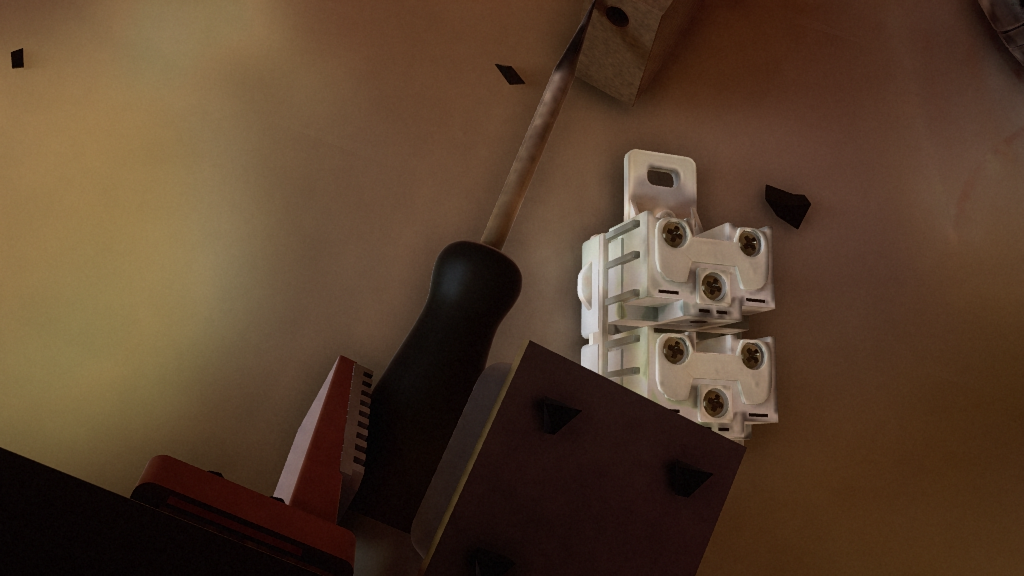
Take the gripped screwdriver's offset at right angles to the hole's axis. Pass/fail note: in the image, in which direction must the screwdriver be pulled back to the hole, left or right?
Right
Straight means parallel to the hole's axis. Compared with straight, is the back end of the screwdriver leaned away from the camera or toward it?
Away from the camera
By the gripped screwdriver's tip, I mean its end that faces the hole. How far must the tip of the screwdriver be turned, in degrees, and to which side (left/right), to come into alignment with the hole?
11 degrees, right
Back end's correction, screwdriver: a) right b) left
b
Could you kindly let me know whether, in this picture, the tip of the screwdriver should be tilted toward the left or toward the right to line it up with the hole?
The tip should be tilted toward the right.
